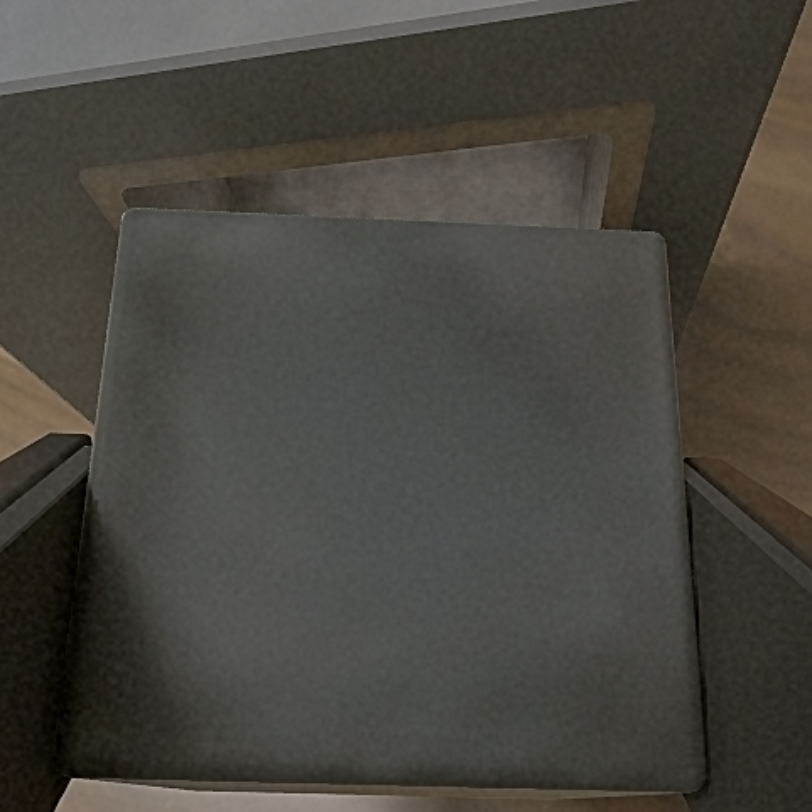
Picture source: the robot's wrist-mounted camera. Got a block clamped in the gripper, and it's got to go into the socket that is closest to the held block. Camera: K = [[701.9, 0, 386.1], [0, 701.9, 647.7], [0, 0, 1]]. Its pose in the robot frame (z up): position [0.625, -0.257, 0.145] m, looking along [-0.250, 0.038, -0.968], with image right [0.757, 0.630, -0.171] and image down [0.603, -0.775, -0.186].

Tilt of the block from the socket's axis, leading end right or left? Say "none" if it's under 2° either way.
none
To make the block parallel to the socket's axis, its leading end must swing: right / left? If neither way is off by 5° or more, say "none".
none
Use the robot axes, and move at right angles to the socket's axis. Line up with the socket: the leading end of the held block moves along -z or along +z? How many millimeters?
-z, 6.5 mm
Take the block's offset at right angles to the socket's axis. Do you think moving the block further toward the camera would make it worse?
Yes
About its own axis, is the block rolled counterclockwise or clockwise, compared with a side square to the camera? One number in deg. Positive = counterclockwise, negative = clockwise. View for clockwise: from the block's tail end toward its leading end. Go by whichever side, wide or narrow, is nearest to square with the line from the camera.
-1
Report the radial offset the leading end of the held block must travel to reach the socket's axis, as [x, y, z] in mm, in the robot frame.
[-1.4, -1.1, -6.5]
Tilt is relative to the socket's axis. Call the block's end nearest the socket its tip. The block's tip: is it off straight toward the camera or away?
Away, by 3°.
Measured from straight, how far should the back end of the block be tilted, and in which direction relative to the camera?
3°, away from the camera
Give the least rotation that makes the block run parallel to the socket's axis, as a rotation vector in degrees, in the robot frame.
[2, 1, -2]
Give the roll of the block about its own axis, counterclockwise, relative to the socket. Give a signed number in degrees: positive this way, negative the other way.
-12
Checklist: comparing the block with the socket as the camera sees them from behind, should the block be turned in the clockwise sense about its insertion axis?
No
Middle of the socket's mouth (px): [388, 308]
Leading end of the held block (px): [388, 361]
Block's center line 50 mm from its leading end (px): [379, 739]
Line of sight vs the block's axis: 55°
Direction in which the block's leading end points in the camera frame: [0.02, -0.97, 0.22]
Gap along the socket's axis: 12.7 mm
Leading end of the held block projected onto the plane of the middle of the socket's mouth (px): [392, 276]
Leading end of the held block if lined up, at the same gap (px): [384, 388]
